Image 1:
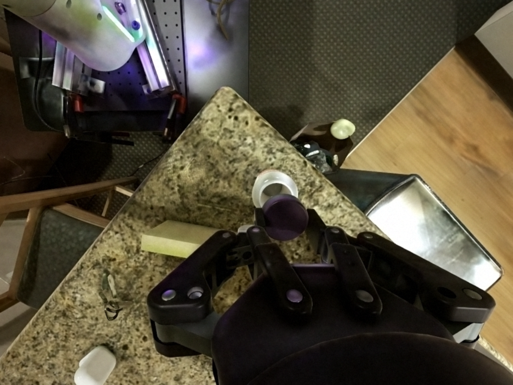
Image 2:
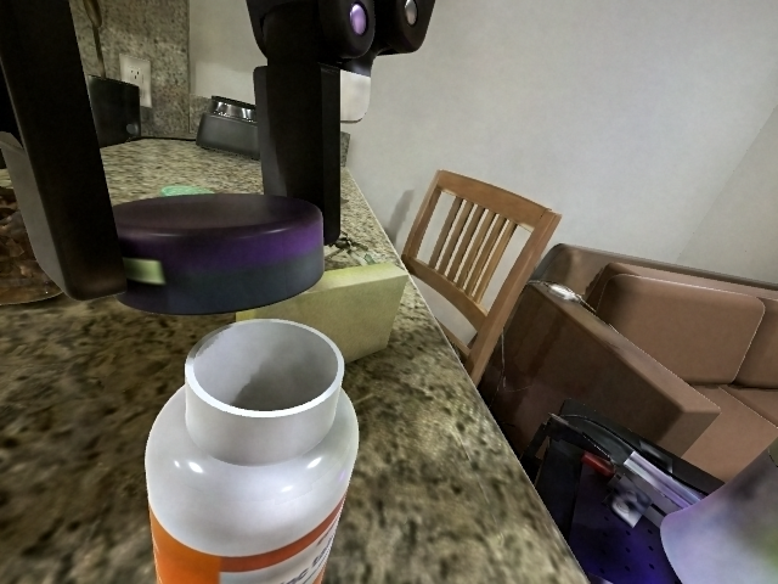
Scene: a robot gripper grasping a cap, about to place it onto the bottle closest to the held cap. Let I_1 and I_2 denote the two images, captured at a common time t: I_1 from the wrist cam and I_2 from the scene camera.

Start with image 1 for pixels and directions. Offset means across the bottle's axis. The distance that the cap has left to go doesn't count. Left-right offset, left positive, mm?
-4 mm
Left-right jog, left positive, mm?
4 mm
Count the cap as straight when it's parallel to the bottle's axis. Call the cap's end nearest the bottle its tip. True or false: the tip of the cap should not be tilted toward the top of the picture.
True
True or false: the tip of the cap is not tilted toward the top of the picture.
False
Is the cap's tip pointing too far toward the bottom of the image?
No
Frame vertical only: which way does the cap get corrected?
Toward the top
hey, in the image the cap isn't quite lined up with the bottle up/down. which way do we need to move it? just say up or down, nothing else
up
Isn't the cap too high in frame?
No
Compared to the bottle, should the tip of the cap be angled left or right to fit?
Right.
